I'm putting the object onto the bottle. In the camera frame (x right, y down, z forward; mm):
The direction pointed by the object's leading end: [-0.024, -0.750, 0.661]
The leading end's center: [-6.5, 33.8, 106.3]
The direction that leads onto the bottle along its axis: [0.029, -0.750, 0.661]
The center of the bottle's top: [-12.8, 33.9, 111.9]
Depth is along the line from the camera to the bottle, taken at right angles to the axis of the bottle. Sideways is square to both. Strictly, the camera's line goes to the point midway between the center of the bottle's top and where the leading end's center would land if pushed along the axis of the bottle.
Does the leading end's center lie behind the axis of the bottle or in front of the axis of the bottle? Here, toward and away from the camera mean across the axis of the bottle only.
In front
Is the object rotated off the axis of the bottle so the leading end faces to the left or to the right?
Left
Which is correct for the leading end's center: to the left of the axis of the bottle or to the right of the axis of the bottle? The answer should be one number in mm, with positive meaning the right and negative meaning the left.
5.9
